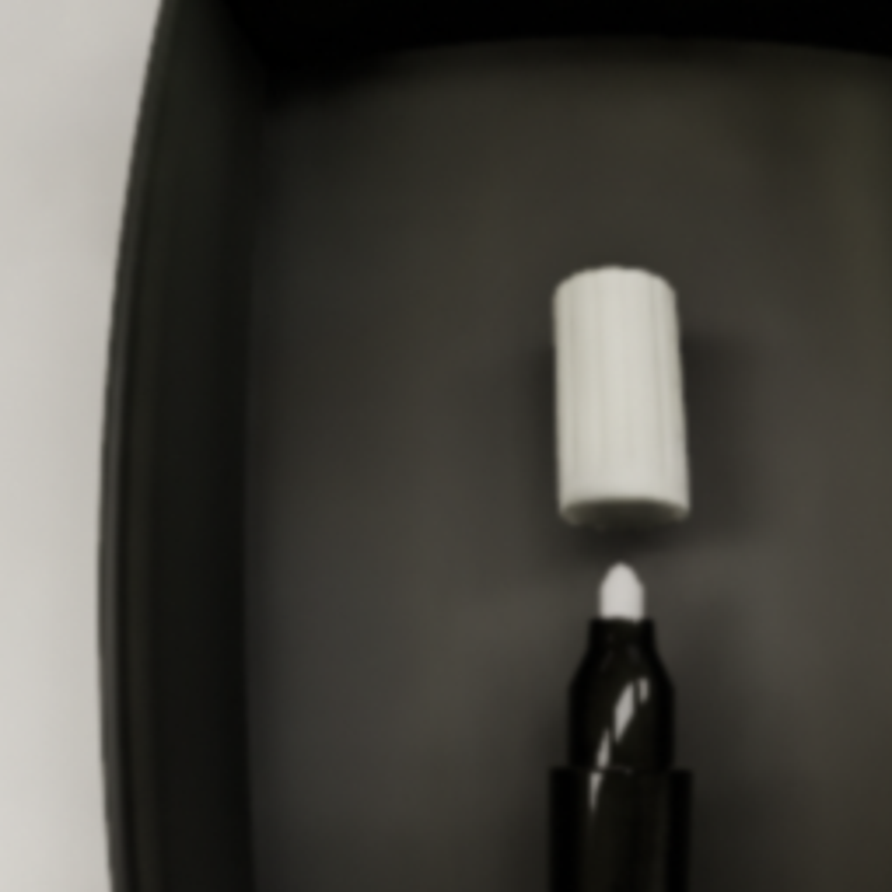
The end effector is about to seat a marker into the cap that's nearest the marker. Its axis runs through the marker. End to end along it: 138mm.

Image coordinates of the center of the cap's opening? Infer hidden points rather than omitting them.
(624, 515)
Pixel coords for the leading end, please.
(621, 564)
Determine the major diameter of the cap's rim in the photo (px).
110 px
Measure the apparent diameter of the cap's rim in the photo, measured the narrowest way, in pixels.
27 px
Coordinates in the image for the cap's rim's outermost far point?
(624, 528)
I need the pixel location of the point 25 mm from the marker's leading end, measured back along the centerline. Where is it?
(620, 804)
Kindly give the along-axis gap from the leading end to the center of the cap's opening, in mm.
6 mm
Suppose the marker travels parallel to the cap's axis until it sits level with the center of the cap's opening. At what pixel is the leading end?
(619, 506)
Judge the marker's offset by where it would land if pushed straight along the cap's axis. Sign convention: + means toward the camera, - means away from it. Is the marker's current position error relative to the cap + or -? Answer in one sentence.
The error is +.
